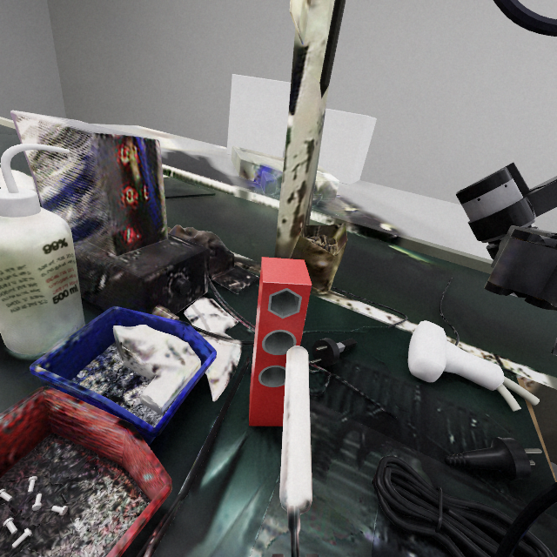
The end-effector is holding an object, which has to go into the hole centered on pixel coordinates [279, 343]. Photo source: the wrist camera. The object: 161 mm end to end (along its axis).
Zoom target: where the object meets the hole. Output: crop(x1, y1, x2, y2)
crop(220, 290, 340, 410)
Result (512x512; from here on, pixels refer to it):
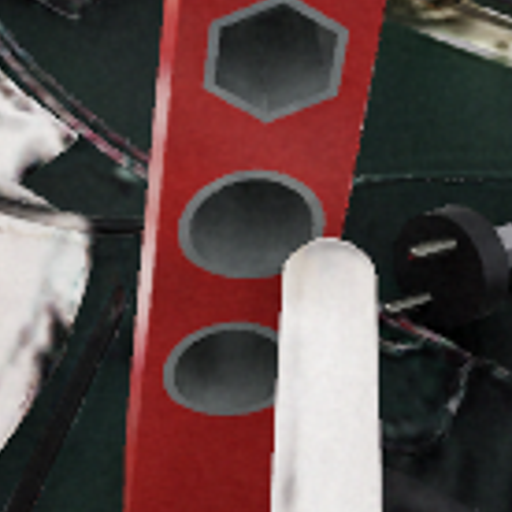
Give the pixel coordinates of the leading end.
x=328, y=263
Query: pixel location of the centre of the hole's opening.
x=251, y=227
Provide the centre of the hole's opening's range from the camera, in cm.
23.8 cm
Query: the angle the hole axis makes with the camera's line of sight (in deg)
42°
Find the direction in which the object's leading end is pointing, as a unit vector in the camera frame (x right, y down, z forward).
[0.05, -0.52, 0.85]
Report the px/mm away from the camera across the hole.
4.2
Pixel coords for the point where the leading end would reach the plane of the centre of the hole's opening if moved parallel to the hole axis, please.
x=328, y=261
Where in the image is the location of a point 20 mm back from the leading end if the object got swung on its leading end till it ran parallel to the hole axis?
x=342, y=345
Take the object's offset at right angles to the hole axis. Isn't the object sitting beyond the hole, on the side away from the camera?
Yes
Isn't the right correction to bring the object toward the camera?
Yes
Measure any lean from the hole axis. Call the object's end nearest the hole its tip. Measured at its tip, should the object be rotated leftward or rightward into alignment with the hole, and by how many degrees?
Leftward, 7°
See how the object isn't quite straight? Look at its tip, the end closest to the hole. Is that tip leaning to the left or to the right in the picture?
Right
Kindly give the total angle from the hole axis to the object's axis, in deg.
7°
